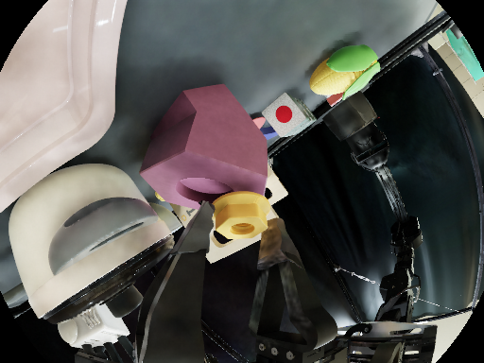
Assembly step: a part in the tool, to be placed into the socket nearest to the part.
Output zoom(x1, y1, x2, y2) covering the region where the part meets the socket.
zoom(140, 100, 380, 340)
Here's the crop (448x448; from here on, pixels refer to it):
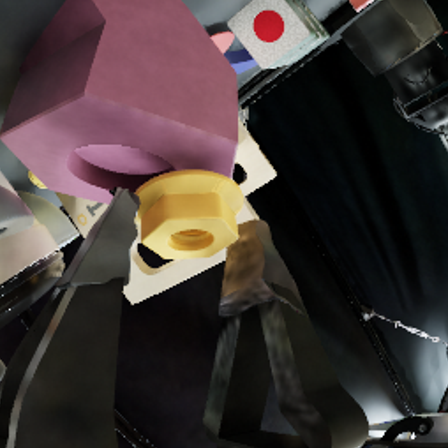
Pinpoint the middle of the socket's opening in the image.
[121, 172]
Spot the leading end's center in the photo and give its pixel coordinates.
[187, 204]
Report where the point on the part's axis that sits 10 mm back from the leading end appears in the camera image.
[189, 232]
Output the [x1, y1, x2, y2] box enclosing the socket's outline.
[66, 144, 177, 193]
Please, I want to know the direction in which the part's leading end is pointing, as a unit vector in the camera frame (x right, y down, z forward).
[-0.08, -0.74, 0.67]
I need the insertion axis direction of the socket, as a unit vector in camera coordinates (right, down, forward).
[0.05, -0.88, 0.47]
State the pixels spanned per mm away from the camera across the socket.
1.3
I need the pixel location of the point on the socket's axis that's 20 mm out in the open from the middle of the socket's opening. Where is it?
[112, 233]
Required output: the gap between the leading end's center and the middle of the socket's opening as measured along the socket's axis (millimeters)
8.7
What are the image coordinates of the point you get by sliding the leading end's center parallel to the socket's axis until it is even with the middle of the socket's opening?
[188, 178]
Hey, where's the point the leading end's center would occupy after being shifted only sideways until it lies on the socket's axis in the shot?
[117, 197]
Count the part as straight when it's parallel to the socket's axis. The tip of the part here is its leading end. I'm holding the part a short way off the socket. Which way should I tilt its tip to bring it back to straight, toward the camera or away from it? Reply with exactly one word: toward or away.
toward
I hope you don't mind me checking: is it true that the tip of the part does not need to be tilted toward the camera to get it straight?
No
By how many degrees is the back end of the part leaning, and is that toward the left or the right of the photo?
5°, toward the right.
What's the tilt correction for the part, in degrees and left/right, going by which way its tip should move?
5° right
